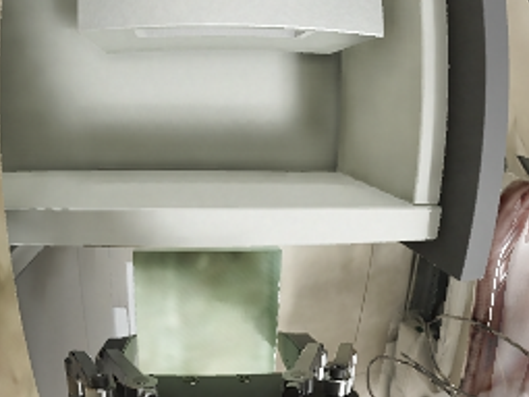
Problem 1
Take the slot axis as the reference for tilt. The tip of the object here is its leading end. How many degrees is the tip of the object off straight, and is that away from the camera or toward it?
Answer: 7°, away from the camera

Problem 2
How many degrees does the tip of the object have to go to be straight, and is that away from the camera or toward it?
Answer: 7°, toward the camera

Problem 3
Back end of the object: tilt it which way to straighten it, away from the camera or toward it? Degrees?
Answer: Away from the camera, 7°

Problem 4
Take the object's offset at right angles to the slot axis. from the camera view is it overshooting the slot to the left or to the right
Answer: to the left
